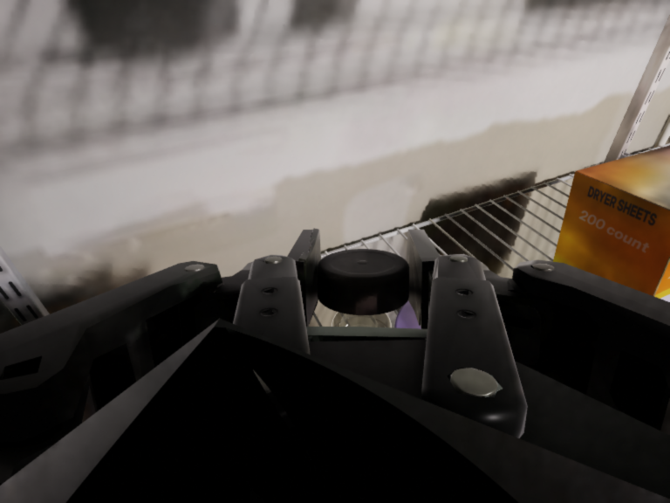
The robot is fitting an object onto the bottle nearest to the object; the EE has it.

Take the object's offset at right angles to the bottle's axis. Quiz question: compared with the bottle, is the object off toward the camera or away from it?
Toward it
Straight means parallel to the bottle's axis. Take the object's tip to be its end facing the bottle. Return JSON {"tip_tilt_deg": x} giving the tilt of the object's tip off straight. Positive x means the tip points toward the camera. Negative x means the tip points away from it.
{"tip_tilt_deg": 21.6}
